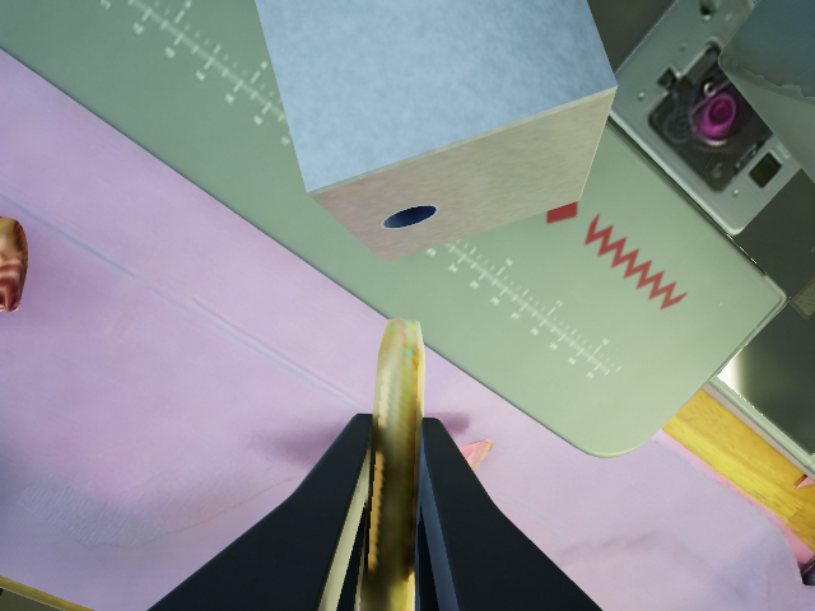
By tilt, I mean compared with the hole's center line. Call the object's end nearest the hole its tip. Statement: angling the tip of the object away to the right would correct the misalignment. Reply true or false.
false
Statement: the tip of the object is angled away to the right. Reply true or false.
true
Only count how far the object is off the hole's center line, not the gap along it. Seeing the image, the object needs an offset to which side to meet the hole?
The right
